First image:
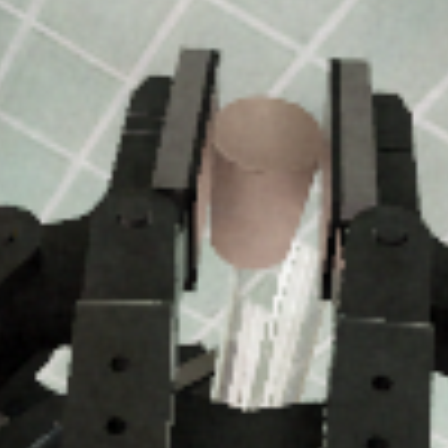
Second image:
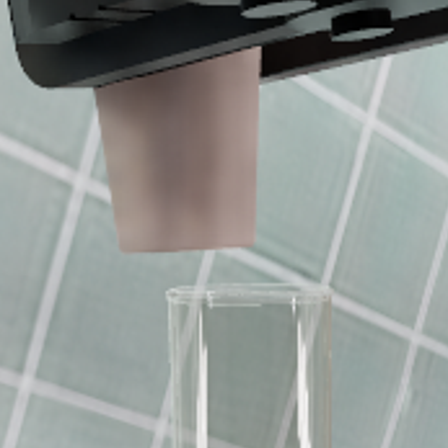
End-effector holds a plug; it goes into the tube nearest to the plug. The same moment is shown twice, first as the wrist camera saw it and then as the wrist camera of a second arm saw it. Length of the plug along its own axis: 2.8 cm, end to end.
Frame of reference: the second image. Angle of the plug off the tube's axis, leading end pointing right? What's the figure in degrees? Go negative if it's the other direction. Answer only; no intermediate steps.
2.4
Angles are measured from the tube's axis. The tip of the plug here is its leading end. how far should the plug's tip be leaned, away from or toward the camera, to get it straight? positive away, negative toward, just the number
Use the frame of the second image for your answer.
+1.5°
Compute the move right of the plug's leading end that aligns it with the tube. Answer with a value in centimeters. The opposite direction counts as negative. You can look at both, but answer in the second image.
0.70
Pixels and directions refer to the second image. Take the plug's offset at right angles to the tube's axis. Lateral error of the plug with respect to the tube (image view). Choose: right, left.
Left
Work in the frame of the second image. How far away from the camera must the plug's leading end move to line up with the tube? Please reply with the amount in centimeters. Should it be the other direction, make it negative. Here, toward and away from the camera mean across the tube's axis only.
0.27
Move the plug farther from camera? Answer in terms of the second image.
Yes
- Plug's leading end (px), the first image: (250, 240)
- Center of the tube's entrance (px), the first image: (283, 274)
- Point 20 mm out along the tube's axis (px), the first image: (297, 204)
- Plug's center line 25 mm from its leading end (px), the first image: (266, 143)
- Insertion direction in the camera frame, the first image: [-0.15, 0.77, 0.62]
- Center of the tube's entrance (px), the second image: (249, 288)
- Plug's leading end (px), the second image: (187, 251)
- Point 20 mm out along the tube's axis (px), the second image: (247, 107)
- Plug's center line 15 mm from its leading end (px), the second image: (178, 112)
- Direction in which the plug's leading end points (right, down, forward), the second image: [0.06, 0.97, 0.23]
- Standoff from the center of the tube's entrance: 0.45 cm
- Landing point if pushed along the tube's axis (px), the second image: (188, 291)
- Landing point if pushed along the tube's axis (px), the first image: (248, 255)
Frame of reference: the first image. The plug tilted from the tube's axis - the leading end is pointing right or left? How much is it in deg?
Right, 0.7 deg
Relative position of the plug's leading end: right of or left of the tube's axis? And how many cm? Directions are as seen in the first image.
Left, 0.70 cm
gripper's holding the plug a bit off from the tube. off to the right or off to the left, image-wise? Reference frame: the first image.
to the left
